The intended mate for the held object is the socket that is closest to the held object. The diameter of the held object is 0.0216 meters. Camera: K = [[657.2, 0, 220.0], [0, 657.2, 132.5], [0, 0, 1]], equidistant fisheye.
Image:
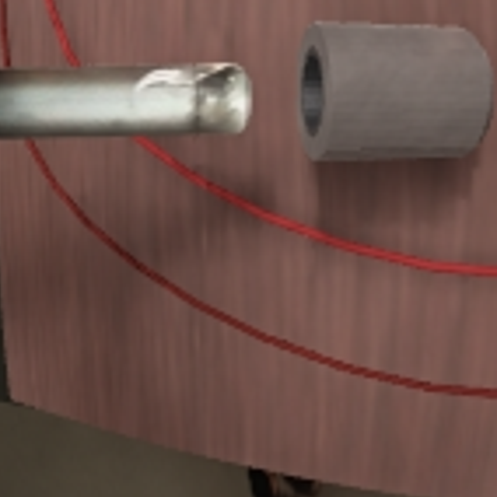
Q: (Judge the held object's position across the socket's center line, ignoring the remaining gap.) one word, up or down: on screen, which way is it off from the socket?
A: down

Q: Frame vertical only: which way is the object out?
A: Toward the bottom
